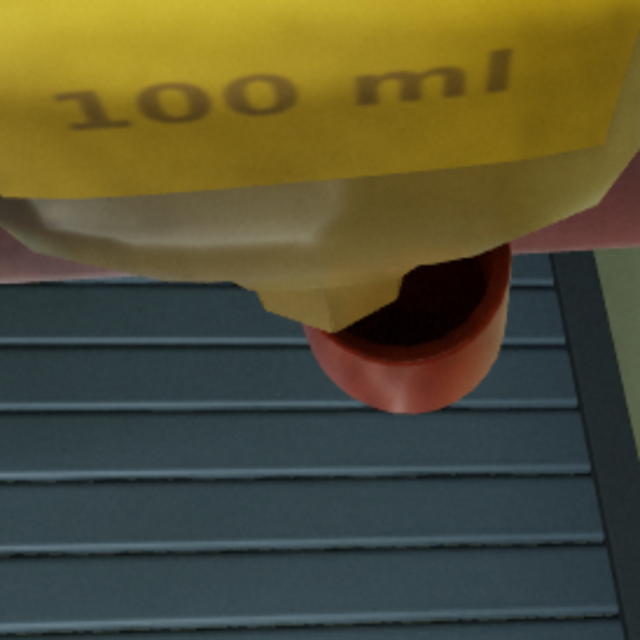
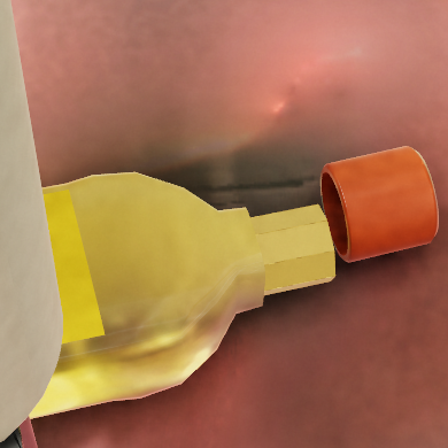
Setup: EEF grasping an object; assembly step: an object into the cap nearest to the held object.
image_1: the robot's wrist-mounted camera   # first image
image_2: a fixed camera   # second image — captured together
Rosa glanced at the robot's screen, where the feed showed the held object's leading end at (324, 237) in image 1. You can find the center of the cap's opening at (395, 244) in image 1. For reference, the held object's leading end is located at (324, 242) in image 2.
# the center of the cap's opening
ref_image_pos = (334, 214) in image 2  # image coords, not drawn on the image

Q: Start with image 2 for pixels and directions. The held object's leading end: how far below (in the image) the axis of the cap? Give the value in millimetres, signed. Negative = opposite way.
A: 5.1

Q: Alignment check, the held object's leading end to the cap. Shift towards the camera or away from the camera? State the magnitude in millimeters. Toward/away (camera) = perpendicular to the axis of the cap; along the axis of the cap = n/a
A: Away, 3.4 mm

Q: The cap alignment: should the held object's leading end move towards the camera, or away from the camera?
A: Away

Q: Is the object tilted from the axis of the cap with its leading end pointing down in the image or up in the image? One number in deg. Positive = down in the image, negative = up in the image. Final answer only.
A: 2
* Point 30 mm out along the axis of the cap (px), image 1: (380, 107)
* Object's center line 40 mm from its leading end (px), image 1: (290, 44)
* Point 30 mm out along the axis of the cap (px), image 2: (189, 248)
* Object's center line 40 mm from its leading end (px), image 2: (125, 283)
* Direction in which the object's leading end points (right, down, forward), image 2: [0.95, -0.18, 0.27]
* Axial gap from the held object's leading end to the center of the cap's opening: 4.1 mm
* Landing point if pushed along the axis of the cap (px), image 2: (343, 238)
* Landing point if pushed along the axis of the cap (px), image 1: (327, 252)
